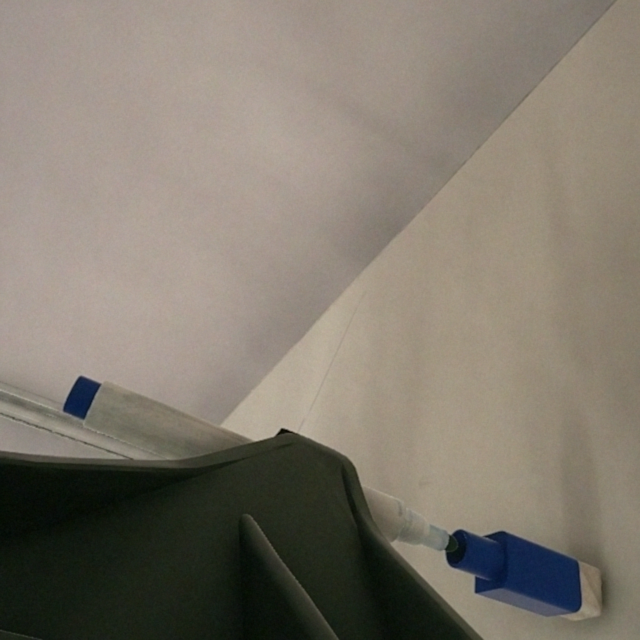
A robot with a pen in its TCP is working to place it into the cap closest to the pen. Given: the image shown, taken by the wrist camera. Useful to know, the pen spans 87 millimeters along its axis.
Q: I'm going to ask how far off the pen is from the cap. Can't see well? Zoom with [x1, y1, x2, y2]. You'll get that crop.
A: [350, 430, 560, 640]
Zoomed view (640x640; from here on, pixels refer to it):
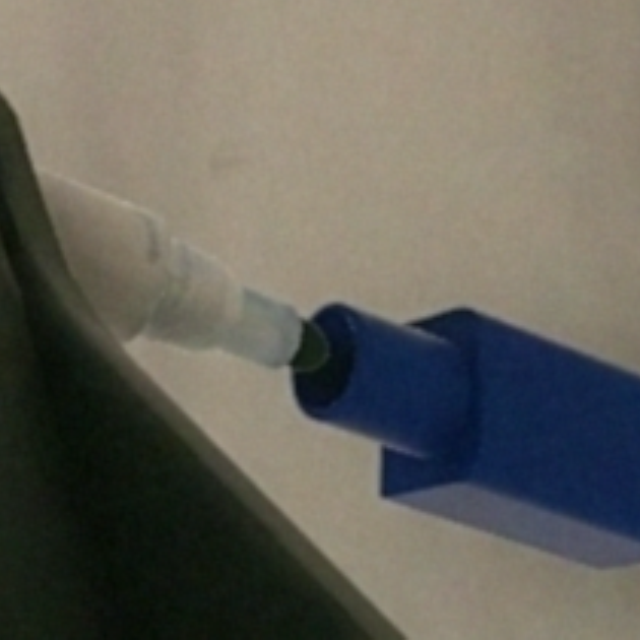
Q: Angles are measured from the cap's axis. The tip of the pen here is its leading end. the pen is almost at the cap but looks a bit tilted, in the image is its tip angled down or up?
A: its tip is angled down.
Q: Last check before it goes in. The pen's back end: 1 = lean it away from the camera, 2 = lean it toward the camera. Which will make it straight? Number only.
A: 2
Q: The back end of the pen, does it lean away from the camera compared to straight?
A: Yes
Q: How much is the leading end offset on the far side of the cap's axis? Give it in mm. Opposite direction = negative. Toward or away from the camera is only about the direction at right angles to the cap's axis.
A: -8.1
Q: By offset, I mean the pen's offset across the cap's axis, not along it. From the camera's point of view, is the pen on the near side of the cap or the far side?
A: The near side.
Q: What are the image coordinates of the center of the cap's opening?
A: (324, 360)
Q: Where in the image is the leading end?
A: (323, 353)
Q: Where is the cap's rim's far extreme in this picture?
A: (297, 350)
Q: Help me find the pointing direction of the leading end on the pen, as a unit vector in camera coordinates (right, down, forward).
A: [0.88, 0.41, 0.22]
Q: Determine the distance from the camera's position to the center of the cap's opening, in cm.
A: 15.8 cm
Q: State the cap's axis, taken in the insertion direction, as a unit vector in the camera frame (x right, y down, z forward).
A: [0.87, 0.40, 0.29]
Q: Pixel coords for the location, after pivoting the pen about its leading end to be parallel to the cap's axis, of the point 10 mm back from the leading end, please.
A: (209, 312)
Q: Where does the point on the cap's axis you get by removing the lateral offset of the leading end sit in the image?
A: (261, 337)
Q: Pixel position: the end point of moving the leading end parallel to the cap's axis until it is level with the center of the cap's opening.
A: (389, 377)
